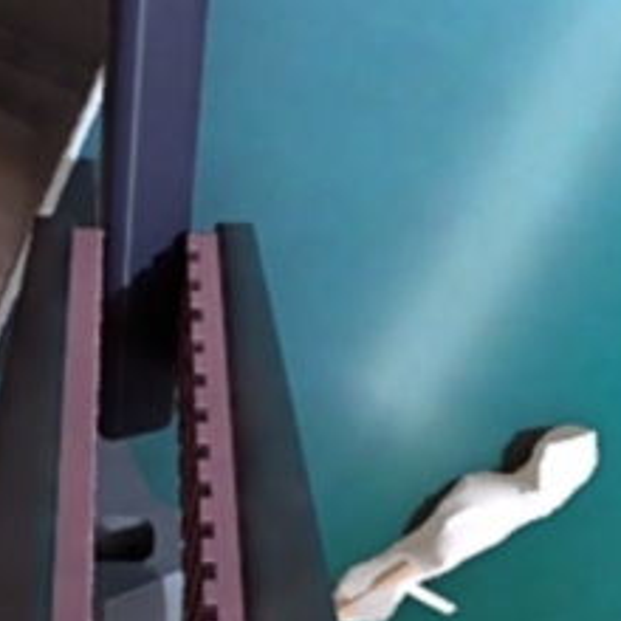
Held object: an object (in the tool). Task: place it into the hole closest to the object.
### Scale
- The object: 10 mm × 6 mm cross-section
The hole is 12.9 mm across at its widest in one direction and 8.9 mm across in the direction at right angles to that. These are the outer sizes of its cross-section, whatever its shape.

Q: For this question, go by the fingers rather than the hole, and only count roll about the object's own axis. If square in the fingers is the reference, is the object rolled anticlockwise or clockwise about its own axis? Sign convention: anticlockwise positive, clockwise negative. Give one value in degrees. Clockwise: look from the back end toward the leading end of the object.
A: 21
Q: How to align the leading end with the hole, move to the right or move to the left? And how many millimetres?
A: 2.8 mm left
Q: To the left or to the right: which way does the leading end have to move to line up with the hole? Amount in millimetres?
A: 2.8 mm left
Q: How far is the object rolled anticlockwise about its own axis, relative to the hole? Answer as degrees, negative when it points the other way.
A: 22
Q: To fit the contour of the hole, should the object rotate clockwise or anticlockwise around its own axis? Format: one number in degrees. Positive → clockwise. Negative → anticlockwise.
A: 22
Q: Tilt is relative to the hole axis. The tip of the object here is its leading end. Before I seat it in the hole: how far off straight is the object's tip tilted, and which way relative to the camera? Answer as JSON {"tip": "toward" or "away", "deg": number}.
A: {"tip": "away", "deg": 2}
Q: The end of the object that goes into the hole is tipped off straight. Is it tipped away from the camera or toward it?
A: away
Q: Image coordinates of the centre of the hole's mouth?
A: (106, 538)
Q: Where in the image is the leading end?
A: (131, 427)
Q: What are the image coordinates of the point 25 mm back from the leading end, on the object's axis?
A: (141, 259)
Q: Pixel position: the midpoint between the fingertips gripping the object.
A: (140, 300)
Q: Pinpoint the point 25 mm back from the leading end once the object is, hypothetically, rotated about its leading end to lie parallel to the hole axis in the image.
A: (137, 255)
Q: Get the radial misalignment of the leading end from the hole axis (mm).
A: 2.8
